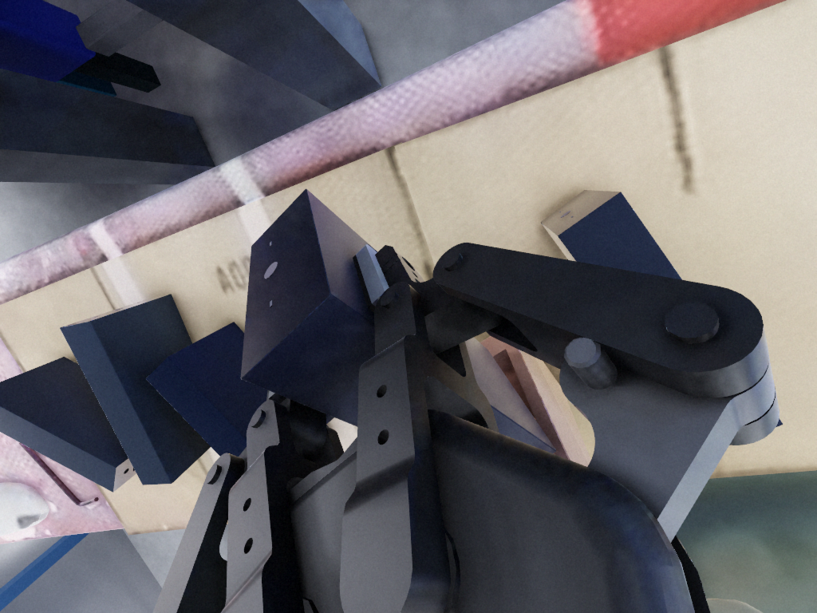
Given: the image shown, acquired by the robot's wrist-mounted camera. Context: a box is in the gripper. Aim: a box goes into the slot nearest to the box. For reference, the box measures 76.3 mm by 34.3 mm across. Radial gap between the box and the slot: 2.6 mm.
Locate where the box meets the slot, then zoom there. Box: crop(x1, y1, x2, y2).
crop(150, 133, 630, 613)
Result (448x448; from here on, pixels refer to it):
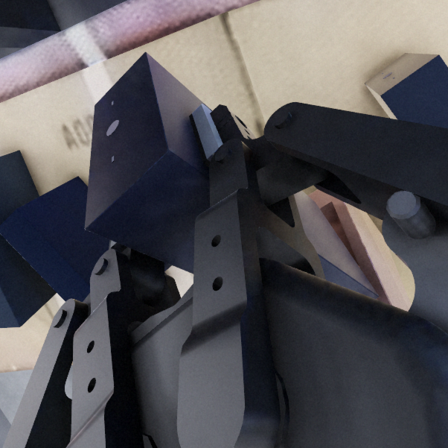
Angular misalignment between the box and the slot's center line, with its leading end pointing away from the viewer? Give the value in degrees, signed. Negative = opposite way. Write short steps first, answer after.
Leading end at (321,258)
50 mm back along its center line: (279,229)
If it were straight, that would be at (274,222)
The difference has a component of 8.0 px toward the viewer
At about 1.23 px/mm, that's 8.0 / 1.23 = 6.5 mm
Its rear end leans asin(6.5 / 50) = 7° that way, so its leading end points away from the viewer
Answer: 7
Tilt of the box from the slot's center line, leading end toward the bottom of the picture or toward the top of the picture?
up
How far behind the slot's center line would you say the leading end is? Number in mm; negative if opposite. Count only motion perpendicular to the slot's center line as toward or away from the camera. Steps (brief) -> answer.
Leading end at (321,258), slot at (324,260)
Gap along the axis ≈ 6.7 mm
Pushed straight in, it lands at (327,263)
Its miss has a component of 2.9 px toward the viewer
Scale that way ≈ 1.29 px/mm
Offset = 2.9 / 1.29 = 2.2 mm
Answer: -2.2
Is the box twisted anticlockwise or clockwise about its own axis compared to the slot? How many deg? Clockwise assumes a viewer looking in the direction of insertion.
9 degrees anticlockwise
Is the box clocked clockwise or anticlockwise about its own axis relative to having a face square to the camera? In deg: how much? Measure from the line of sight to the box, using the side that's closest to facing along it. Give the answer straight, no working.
23 degrees clockwise
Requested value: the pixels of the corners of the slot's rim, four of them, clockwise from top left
(288,227), (331,201), (377,308), (316,335)
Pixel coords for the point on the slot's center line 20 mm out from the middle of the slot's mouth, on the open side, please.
(308,248)
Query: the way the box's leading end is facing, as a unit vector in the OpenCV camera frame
[0.61, 0.49, 0.62]
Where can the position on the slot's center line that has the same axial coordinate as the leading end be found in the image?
(319,256)
